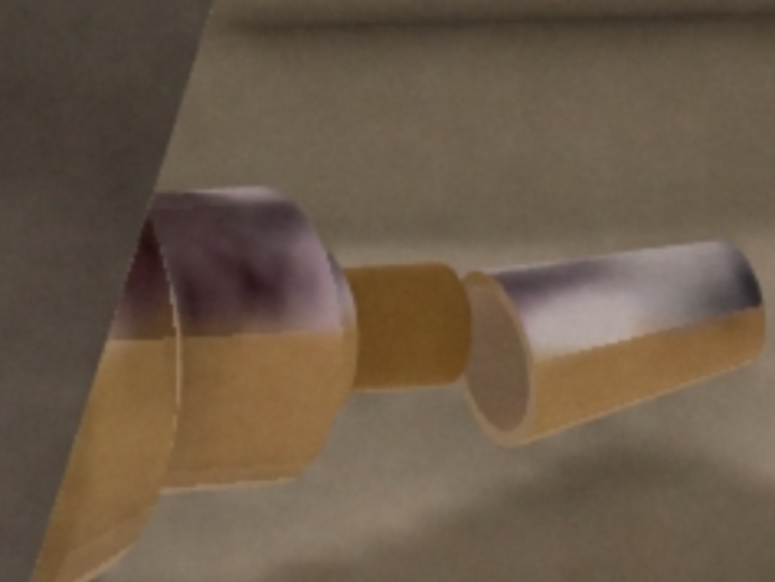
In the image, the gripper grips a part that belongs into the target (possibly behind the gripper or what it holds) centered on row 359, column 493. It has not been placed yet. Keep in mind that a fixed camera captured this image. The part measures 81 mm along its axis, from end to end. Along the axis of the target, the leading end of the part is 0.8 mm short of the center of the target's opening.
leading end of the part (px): (440, 324)
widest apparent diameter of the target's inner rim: 147 px
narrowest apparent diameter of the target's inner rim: 62 px
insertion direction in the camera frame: [0.88, -0.20, 0.43]
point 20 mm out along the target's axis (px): (189, 431)
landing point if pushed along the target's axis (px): (452, 321)
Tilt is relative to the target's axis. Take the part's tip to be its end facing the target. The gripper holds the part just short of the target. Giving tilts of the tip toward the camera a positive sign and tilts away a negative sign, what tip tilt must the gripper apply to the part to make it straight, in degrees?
+6°
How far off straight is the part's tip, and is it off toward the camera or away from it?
6°, away from the camera
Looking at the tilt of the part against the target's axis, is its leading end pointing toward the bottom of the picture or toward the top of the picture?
down
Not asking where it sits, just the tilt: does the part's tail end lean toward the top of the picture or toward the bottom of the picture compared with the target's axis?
up
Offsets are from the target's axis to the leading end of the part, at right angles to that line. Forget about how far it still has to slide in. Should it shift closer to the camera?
Yes
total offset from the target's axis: 5 mm
